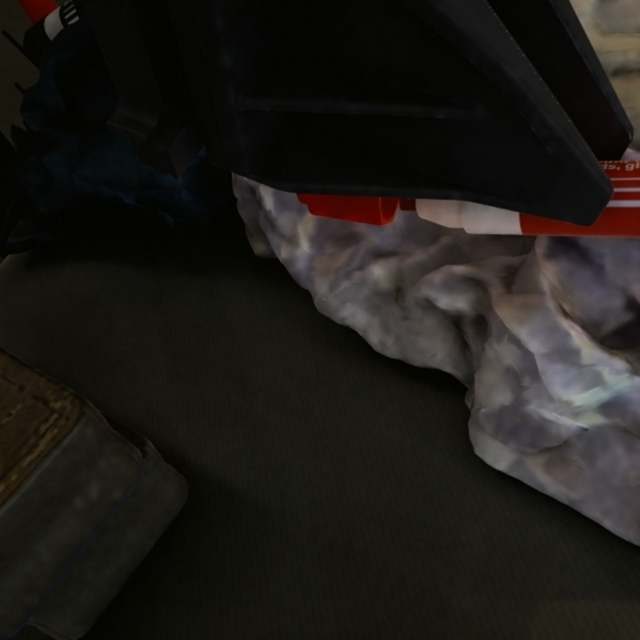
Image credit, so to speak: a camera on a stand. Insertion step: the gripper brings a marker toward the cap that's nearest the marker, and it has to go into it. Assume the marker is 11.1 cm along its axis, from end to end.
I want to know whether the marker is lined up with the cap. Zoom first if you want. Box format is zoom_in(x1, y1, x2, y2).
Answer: zoom_in(370, 150, 470, 250)
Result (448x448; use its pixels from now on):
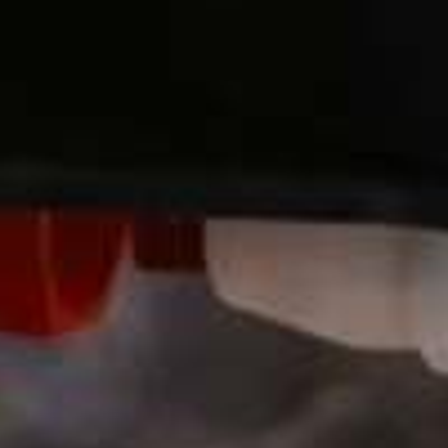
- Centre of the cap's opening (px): [91, 197]
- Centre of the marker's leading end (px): [136, 226]
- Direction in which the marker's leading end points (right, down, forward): [-0.86, -0.09, 0.49]
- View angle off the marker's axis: 67°
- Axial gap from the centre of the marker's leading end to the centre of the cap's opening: 3 mm
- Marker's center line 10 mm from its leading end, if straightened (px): [297, 245]
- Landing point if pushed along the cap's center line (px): [93, 221]
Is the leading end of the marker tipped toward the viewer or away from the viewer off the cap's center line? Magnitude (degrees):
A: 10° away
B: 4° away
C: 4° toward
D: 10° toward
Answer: B
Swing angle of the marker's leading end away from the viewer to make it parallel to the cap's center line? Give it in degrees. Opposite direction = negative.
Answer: -4
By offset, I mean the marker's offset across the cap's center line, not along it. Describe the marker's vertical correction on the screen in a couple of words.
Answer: Move it up
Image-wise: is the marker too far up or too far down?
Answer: Too far down
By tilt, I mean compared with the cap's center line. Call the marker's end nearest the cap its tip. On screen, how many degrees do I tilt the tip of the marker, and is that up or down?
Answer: 6°, up
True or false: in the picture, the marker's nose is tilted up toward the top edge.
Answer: False
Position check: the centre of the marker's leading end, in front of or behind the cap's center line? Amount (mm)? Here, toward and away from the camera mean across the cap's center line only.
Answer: Behind, 1 mm
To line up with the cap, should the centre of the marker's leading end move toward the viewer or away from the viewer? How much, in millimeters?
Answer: Toward, 1 mm
